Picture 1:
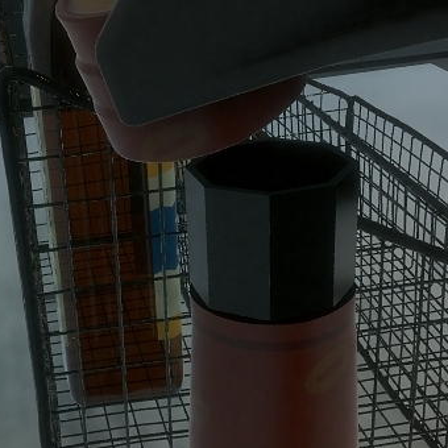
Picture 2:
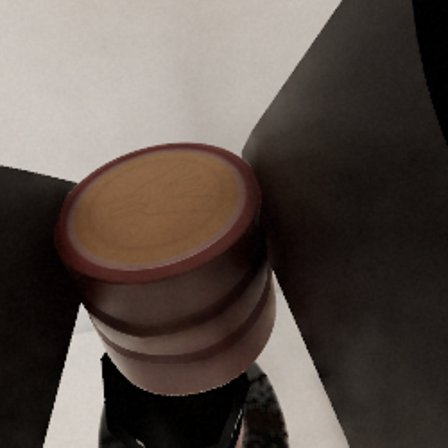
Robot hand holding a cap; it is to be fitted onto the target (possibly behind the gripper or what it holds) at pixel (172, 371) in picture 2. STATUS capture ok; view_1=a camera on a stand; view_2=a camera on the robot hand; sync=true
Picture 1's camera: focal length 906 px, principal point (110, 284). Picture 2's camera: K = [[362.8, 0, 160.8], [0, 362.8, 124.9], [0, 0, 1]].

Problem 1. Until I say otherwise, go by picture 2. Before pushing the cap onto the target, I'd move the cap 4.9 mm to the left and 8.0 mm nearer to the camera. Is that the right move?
No. Tilt the cap's top 4° to the right and 19° nearer to the camera, pivoting on its leading end. Then make that move, and push it straight on.
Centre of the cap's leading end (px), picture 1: (210, 113)
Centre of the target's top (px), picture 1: (270, 164)
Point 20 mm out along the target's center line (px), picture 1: (269, 34)
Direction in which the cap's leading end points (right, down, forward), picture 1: [0.38, 0.76, 0.53]
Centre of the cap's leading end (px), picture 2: (185, 302)
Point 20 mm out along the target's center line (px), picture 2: (161, 337)
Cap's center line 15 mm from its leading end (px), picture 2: (167, 241)
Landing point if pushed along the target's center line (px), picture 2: (188, 317)
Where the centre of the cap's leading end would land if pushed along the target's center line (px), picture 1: (211, 161)
